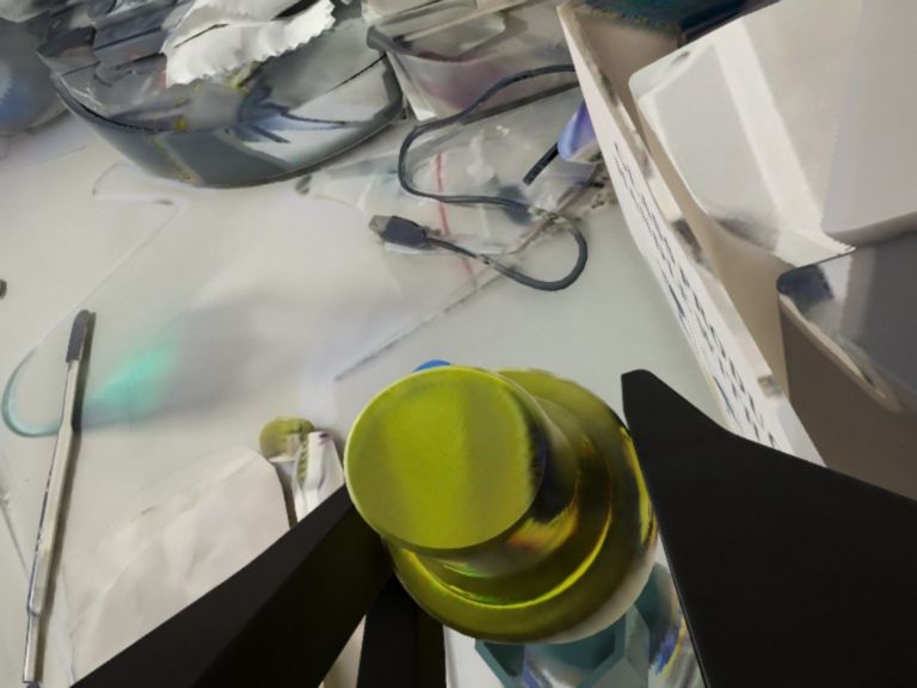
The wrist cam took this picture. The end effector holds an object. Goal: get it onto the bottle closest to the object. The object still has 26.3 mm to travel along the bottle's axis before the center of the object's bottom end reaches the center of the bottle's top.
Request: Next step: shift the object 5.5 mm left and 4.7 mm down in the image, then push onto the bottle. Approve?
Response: No. Tilt the object's top 3.6° left and 14.6° up in the image, pivoting on its leading end. Then make that move, and guide it straight on.
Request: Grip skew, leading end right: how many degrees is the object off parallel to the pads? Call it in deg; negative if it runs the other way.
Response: -1.0
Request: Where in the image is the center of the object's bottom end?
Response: (542, 523)
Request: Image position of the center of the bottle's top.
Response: (550, 620)
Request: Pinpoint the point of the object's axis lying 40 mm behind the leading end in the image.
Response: (469, 476)
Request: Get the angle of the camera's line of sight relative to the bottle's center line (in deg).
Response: 19.8°
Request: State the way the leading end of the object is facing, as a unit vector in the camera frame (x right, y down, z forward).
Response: [0.24, 0.27, 0.93]
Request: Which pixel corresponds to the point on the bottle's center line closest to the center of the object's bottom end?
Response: (501, 563)
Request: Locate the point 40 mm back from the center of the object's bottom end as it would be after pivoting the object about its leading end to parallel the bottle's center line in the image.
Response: (438, 372)
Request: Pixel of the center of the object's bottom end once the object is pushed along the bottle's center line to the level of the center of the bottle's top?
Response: (585, 585)
